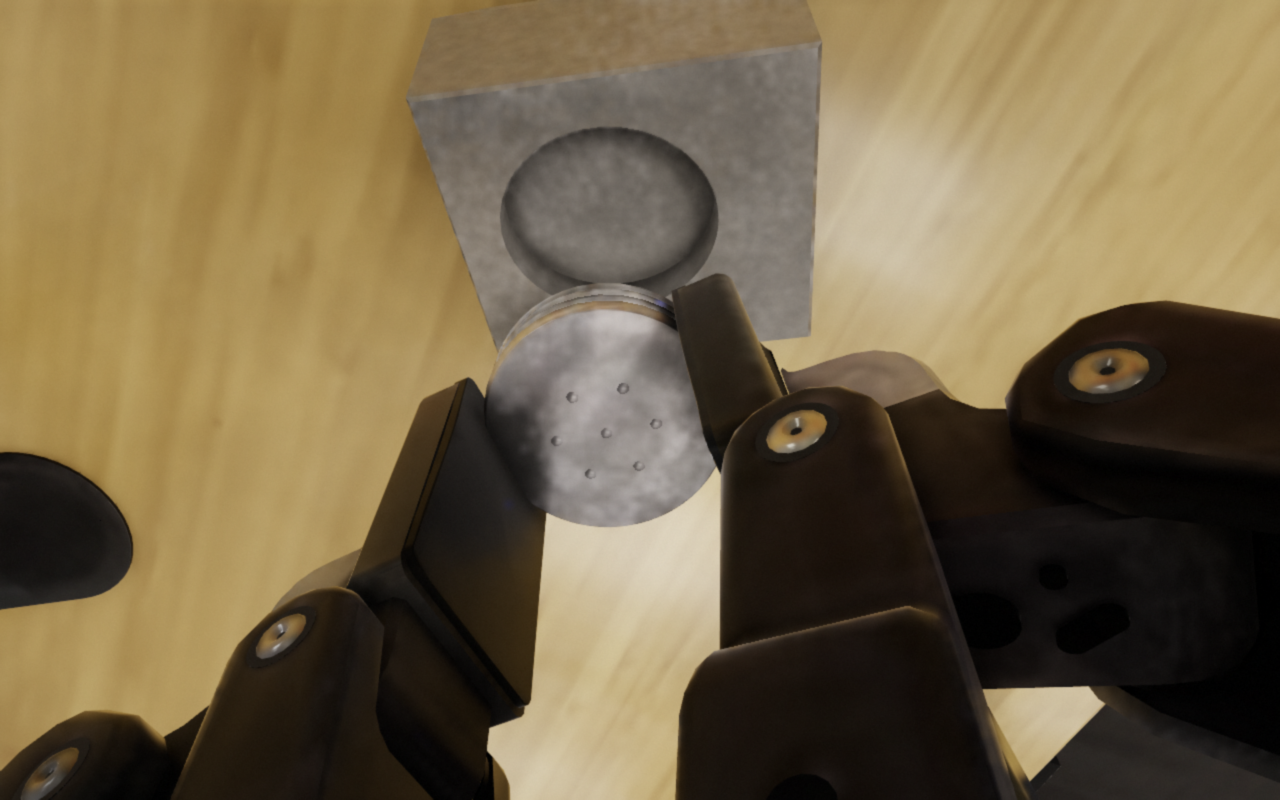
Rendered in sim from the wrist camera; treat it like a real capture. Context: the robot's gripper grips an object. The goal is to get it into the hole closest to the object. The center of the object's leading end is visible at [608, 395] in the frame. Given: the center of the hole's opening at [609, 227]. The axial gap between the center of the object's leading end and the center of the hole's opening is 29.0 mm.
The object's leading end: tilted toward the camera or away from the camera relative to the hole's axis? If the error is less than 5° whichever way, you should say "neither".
Away

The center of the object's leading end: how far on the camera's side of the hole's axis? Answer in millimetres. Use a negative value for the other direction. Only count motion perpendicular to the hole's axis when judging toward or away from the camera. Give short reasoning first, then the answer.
Leading end at [608, 395], hole at [609, 227]
Gap along the axis ≈ 29.0 mm
Pushed straight in, it lands at [608, 257]
Its miss has a component of 30.0 px away from the camera
Scale that way ≈ 5.33 px/mm
Offset = 30.0 / 5.33 = 5.6 mm
Final answer: -5.6
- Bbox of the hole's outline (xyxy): [500, 126, 718, 309]
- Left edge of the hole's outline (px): [499, 226]
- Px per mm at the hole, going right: 6.7
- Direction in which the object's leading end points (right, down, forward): [-0.02, -0.42, 0.91]
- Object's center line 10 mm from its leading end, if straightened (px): [608, 455]
